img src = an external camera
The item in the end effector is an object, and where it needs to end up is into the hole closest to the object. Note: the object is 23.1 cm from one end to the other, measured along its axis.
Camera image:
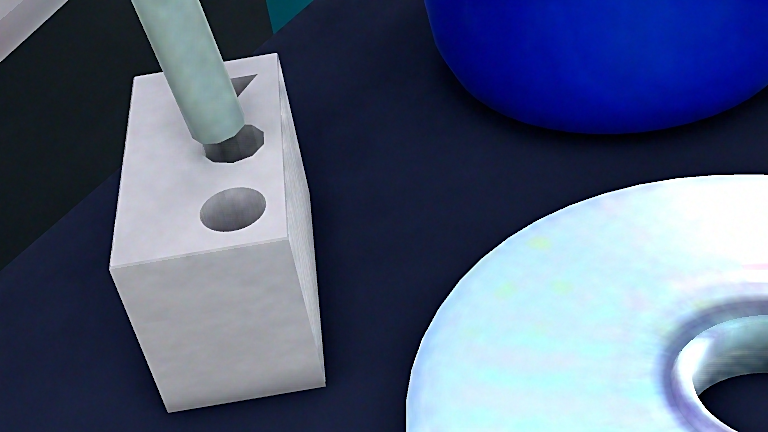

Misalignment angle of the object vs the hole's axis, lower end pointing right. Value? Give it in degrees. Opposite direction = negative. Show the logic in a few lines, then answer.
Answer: Lower end at [218, 126]
20 mm back along its center line: [188, 54]
If it were straight, that would be at [197, 52]
The difference has a component of 9.5 px left
At about 4.65 px/mm, that's 9.5 / 4.65 = 2.0 mm
Its top leans asin(2.0 / 20) = 6° that way, so its lower end points right
So: 6
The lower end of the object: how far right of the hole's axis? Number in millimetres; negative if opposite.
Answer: -2.1
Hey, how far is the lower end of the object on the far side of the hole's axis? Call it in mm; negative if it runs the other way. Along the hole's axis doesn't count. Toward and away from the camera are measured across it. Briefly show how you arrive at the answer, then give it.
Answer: Lower end at [218, 126], hole at [232, 143]
Gap along the axis ≈ 6.7 mm
Pushed straight in, it lands at [225, 149]
Its miss has a component of 4.2 px toward the camera
Scale that way ≈ 2.49 px/mm
Offset = 4.2 / 2.49 = 1.7 mm
So: -1.7
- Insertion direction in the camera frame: [0.13, 0.75, 0.65]
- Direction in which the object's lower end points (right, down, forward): [0.23, 0.73, 0.64]
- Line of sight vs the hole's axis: 55 degrees
